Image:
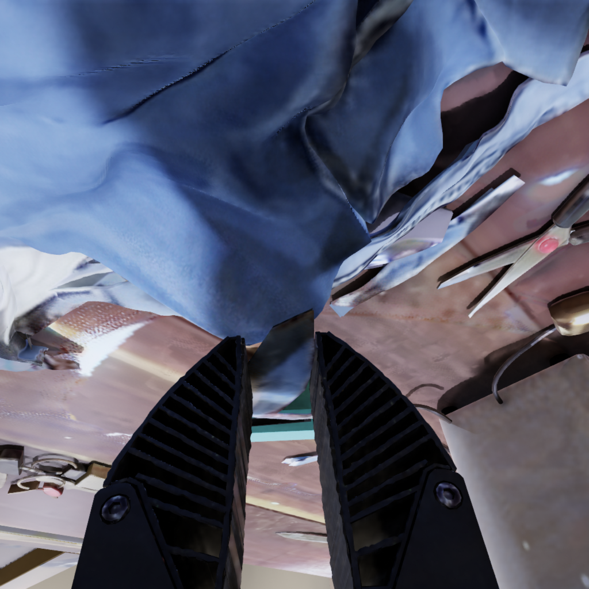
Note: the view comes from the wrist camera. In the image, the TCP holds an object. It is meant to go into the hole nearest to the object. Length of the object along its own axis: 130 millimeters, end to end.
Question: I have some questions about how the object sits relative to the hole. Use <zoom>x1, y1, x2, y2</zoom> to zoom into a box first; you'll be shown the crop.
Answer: <zoom>160, 250, 370, 460</zoom>
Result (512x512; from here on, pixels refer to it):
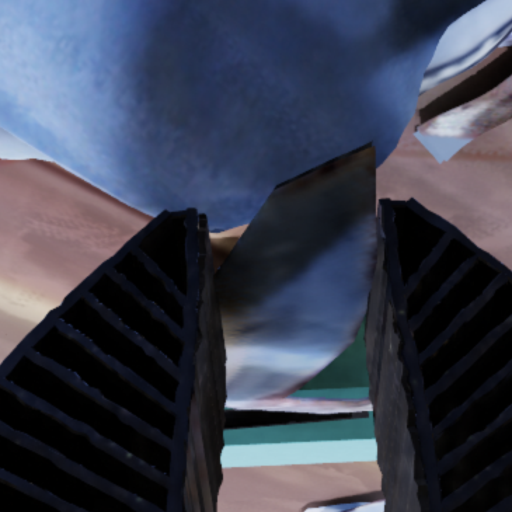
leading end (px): (337, 409)
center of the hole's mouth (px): (264, 416)
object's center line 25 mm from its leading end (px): (337, 385)
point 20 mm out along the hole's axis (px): (257, 398)
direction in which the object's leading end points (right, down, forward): [0.01, 0.44, 0.90]

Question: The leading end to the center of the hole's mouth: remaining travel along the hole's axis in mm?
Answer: Unclear from nearly end-on: about 31 to 58 mm. A look from the side would settle it.
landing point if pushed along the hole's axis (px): (340, 442)
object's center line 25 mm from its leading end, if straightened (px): (334, 382)
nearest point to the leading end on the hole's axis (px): (250, 380)

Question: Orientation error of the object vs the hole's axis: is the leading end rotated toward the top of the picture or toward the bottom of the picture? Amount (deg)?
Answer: up, 1 degree

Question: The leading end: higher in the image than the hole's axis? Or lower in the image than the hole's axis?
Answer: lower

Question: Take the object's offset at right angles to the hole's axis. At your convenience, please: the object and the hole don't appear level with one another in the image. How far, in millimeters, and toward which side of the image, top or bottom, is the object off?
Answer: Toward the bottom, 6.1 mm

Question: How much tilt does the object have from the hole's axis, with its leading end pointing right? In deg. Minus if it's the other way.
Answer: -1

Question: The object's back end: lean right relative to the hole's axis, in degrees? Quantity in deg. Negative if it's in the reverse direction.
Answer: 1
